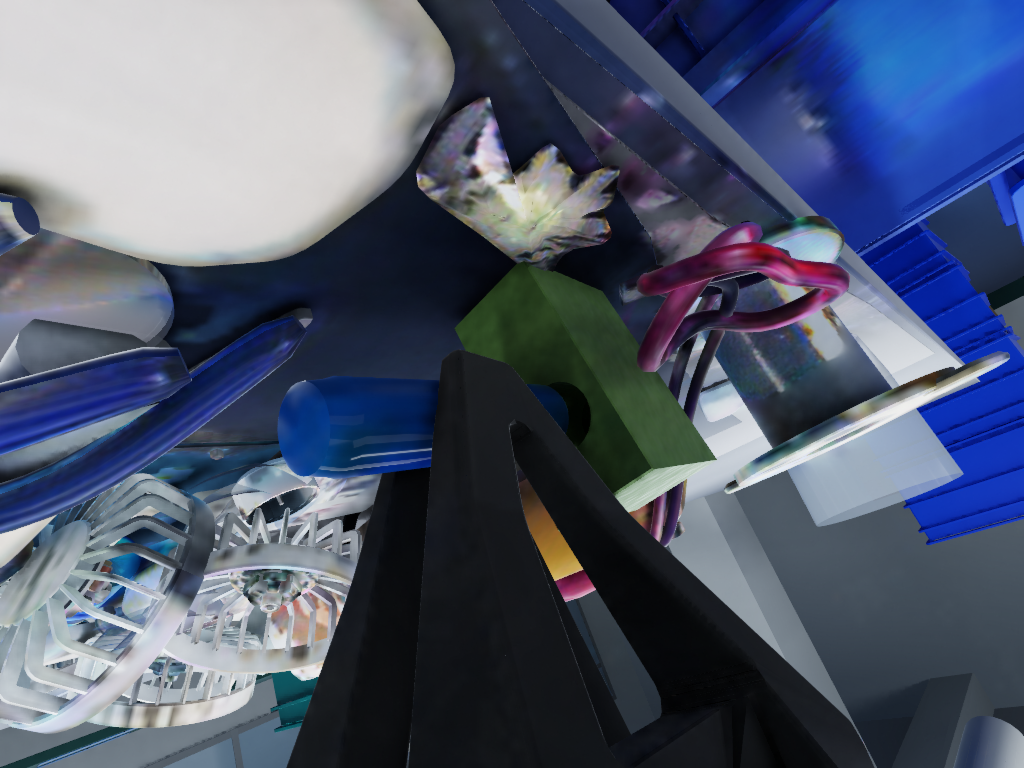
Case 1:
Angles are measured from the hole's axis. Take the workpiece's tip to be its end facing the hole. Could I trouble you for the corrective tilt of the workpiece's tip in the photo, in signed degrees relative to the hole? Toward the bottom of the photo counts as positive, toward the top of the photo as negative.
+2.4°
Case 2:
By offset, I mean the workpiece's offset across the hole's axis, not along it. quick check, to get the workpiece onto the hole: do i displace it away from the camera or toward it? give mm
toward the camera, 3.4 mm
